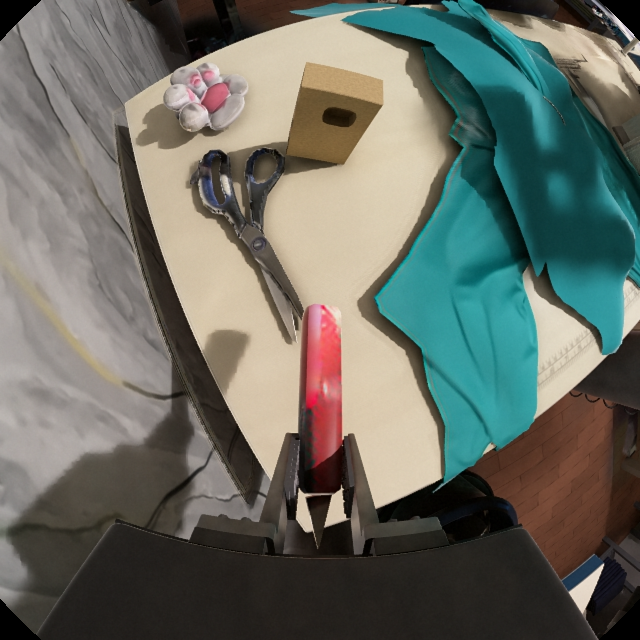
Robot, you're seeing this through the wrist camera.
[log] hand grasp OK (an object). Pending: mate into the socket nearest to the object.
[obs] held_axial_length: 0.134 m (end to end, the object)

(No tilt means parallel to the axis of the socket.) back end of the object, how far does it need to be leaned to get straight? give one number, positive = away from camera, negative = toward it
+26°

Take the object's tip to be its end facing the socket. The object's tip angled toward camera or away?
away

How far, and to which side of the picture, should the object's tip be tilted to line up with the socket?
4° to the right

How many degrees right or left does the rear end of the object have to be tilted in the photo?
4° left.

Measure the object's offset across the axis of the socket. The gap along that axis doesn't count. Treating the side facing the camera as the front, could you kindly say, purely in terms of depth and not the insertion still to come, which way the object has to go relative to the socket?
Toward the front
